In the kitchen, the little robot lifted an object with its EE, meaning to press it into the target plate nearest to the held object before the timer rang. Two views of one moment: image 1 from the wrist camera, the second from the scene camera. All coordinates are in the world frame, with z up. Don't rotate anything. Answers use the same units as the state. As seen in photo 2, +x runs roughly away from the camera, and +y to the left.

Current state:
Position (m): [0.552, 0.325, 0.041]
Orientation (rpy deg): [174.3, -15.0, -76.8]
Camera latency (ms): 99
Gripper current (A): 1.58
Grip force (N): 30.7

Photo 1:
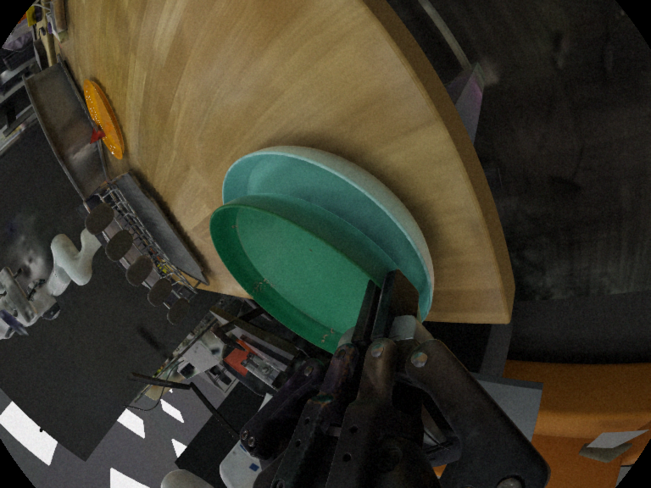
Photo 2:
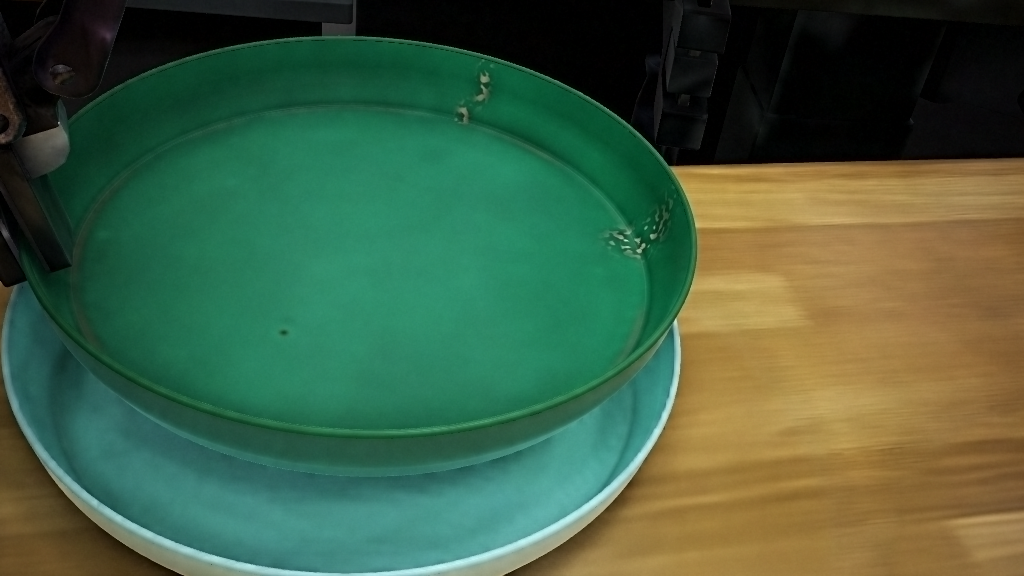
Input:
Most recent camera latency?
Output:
99 ms
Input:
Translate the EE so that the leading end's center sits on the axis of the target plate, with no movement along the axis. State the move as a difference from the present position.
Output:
[-0.017, 0.003, 0.000]
